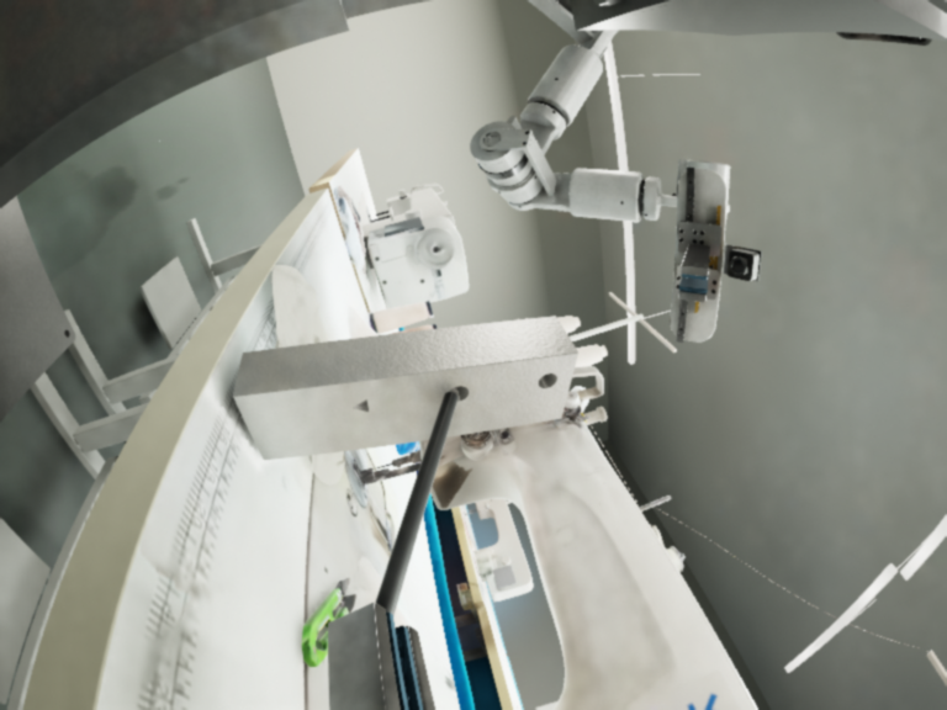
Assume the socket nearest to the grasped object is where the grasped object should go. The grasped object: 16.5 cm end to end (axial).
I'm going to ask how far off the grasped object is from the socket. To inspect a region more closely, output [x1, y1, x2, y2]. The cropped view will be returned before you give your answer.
[380, 350, 510, 480]
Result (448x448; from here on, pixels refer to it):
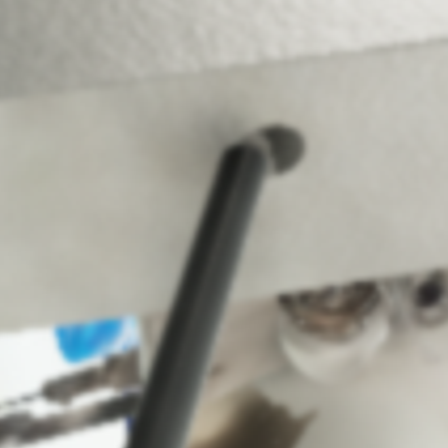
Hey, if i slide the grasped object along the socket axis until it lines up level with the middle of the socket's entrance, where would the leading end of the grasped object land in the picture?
(241, 152)
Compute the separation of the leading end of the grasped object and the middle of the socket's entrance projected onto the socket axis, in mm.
2 mm
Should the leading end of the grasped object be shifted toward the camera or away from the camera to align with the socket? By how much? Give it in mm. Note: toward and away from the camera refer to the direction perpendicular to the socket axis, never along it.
away, 2 mm
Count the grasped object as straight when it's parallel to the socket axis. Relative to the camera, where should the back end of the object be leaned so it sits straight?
Away from the camera
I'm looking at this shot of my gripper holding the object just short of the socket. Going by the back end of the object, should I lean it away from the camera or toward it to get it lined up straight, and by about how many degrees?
Away from the camera, 11°
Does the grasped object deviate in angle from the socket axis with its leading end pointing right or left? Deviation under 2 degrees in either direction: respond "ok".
right
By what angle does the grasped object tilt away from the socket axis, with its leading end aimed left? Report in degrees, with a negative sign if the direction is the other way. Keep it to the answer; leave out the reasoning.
-21
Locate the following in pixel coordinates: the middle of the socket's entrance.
(269, 152)
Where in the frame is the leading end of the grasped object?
(244, 163)
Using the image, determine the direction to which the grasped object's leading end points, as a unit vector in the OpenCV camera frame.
[0.16, -0.56, 0.81]
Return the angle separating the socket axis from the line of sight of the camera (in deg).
47 degrees
